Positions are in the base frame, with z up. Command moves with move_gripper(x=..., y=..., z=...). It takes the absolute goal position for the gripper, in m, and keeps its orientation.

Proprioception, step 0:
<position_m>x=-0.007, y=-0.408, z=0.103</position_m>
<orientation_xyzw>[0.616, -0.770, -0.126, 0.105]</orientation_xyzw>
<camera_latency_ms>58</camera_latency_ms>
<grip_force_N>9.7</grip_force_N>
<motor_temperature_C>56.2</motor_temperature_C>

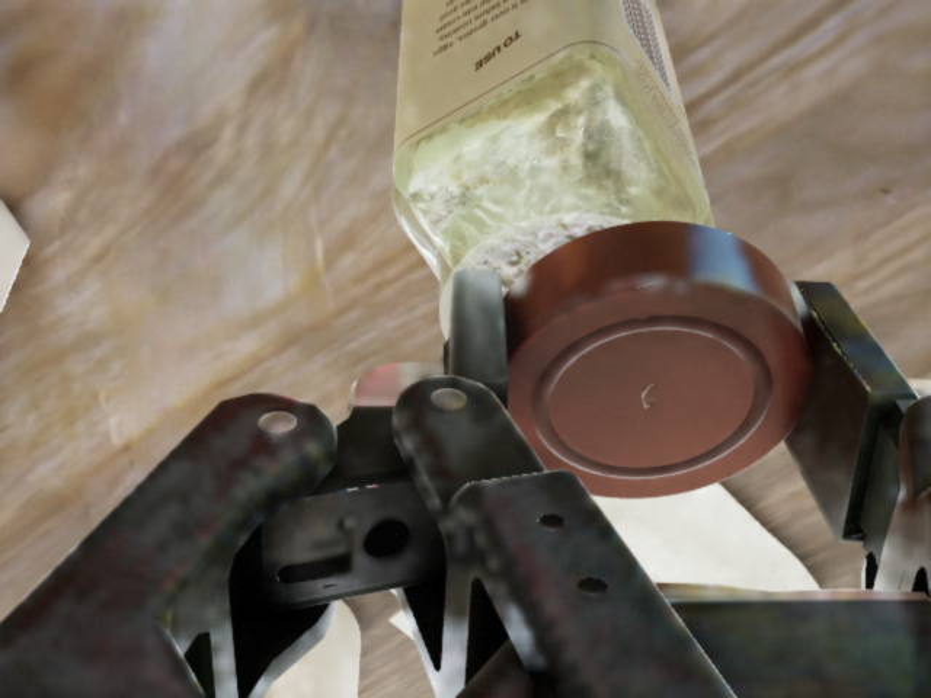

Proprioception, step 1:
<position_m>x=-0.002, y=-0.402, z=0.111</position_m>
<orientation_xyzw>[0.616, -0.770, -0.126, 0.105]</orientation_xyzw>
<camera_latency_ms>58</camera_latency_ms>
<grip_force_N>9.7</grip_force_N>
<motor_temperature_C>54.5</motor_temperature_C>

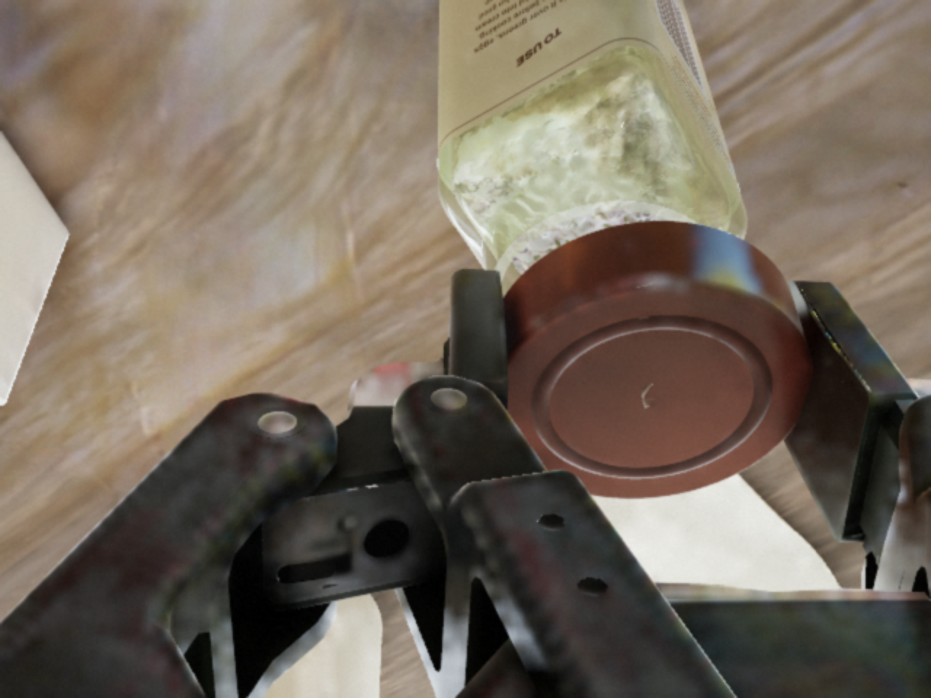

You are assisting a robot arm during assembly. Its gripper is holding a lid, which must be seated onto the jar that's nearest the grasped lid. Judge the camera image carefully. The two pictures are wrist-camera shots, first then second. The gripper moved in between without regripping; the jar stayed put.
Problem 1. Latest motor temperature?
54.5 C
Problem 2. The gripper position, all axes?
x=-0.002, y=-0.402, z=0.111
